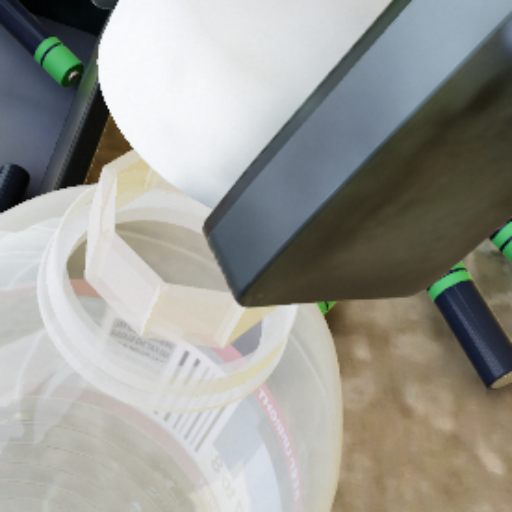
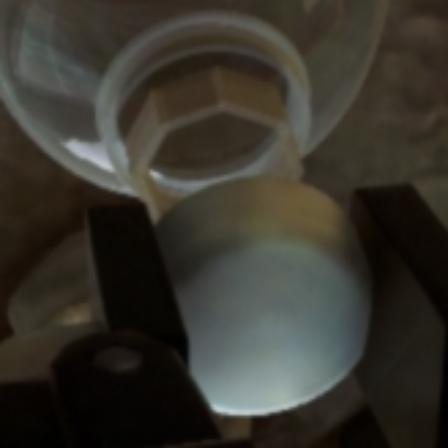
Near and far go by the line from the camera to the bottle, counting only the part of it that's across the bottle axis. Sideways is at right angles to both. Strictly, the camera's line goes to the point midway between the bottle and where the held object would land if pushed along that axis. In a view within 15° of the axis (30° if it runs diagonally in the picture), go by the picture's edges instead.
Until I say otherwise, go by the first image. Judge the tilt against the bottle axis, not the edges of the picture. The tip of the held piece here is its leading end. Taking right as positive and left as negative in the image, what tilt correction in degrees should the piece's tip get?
6°
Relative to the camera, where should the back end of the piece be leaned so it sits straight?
Toward the camera
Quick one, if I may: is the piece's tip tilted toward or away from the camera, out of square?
Toward
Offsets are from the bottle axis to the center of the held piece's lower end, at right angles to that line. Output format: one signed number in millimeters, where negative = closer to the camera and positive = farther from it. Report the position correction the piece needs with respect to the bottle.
1.8
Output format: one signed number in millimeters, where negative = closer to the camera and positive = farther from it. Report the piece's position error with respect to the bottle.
-1.8
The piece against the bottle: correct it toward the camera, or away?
away
